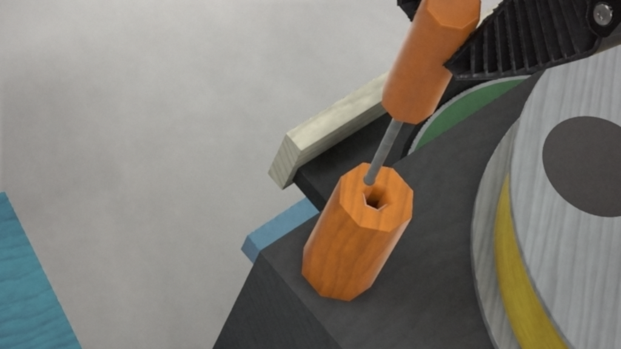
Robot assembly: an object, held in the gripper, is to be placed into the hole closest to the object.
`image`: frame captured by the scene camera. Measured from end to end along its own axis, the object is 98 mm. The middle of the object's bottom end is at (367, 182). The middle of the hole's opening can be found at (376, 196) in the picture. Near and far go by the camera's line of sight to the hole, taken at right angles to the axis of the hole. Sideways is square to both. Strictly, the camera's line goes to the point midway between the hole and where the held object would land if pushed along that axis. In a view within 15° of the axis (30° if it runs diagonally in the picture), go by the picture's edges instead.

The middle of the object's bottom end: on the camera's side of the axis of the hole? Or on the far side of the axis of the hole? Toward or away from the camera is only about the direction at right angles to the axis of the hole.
camera's side

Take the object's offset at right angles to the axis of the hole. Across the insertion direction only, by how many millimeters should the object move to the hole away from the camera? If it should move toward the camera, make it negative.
+7.0 mm

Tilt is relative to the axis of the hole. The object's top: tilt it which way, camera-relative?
Away from the camera.

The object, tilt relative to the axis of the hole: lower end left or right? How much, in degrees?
right, 1°

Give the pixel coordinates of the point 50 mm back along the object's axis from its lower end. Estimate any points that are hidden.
(408, 97)

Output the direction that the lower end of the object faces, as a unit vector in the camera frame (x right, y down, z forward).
[-0.19, 0.45, 0.87]

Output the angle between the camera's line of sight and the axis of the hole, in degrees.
34°

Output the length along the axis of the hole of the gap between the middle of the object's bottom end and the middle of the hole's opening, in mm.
14.6 mm

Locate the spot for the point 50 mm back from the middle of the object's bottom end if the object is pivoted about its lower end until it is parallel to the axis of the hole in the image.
(419, 88)
